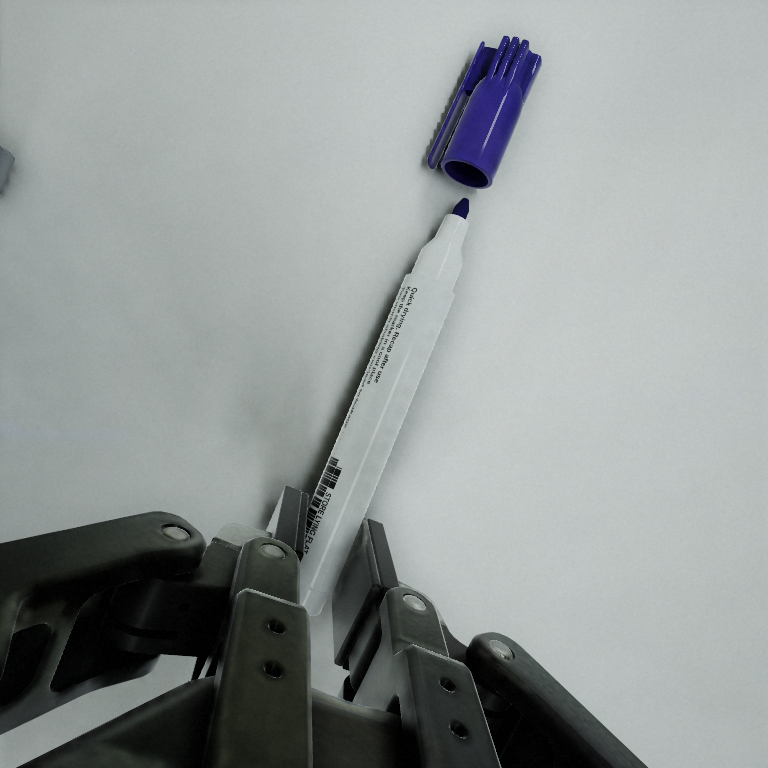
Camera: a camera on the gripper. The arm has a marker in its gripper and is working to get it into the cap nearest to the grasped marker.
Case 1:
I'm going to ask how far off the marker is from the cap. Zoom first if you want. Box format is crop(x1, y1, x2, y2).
crop(380, 120, 540, 280)
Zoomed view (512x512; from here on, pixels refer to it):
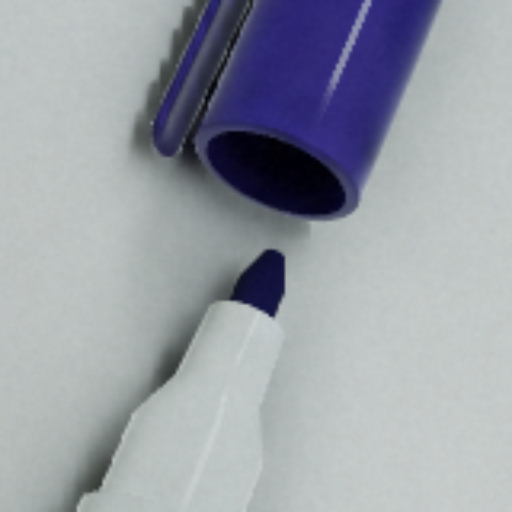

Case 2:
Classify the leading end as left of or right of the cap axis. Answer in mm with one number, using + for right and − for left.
2.7

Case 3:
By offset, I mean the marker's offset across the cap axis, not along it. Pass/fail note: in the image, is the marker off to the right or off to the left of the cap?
Off to the right

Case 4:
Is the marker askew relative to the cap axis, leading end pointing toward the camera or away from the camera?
Away

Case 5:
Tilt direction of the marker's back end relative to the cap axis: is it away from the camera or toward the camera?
Toward

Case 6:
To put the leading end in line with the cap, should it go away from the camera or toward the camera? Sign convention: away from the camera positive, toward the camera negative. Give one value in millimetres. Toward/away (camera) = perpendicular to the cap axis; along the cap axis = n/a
-3.7

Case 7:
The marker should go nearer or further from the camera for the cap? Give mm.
Nearer, 3.7 mm.

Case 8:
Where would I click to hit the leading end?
(276, 250)

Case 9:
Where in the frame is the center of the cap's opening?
(275, 174)

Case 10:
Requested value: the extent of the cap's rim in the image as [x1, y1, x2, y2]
[206, 130, 346, 215]

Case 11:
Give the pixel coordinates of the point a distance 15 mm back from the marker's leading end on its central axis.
(215, 397)

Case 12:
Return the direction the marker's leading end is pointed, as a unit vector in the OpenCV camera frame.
[0.38, -0.92, 0.13]

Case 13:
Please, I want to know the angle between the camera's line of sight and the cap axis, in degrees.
66.1°

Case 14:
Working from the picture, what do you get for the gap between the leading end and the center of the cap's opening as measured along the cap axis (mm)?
4.7 mm

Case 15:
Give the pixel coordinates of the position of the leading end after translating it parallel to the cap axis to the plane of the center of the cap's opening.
(296, 203)
